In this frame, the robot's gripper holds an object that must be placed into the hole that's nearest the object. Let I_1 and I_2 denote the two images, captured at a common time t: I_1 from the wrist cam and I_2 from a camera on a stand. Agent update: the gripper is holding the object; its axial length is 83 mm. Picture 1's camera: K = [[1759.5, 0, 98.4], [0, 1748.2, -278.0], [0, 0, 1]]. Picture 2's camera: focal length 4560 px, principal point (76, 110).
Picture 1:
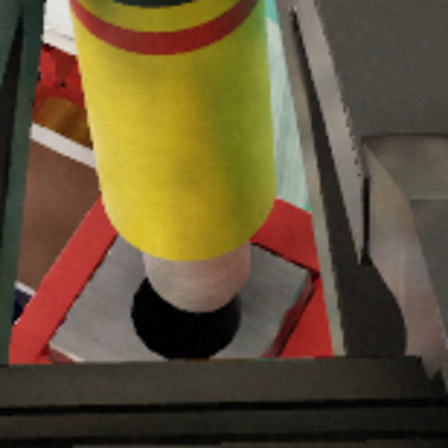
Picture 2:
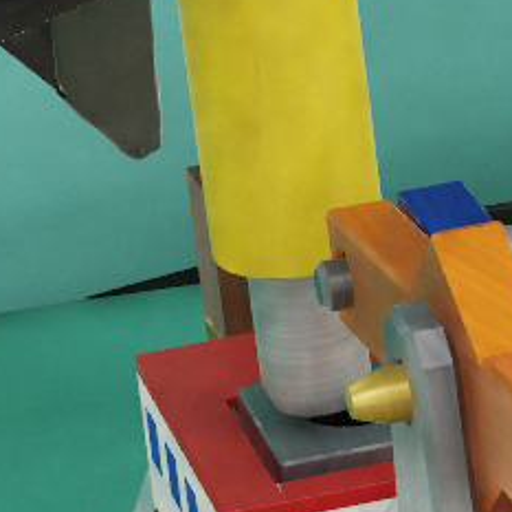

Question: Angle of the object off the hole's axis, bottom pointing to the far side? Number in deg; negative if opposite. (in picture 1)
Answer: -1

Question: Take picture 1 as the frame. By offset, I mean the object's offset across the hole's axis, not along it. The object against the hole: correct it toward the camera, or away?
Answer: toward the camera

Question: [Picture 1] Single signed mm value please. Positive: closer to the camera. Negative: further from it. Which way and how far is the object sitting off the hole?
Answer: -4

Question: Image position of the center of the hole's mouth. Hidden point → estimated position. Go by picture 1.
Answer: (186, 310)

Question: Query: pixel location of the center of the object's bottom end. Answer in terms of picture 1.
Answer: (199, 273)

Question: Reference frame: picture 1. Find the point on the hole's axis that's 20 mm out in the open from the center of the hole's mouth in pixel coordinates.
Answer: (175, 230)

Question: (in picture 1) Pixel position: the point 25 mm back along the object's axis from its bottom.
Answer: (186, 166)

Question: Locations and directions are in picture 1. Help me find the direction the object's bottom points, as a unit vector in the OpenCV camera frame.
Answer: [0.10, 0.74, 0.66]

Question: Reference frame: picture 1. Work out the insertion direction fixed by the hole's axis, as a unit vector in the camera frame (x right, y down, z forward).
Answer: [0.10, 0.73, 0.67]

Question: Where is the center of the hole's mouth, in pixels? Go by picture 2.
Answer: (354, 402)

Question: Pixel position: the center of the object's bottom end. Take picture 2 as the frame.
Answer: (319, 397)

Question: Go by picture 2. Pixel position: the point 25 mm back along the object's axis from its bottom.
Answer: (295, 215)

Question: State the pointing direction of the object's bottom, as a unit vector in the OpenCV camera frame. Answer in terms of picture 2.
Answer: [0.14, 0.93, 0.34]

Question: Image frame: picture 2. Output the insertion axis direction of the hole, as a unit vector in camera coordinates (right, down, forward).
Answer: [0.12, 0.93, 0.34]

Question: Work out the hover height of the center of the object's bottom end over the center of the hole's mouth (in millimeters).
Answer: 2

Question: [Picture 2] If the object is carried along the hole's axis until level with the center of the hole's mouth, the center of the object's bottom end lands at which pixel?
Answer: (320, 411)

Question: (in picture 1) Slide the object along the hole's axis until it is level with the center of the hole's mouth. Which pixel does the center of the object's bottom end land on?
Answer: (200, 281)

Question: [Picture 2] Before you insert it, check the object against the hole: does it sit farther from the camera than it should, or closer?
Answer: Closer

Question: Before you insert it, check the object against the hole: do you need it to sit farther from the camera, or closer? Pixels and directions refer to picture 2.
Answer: Farther
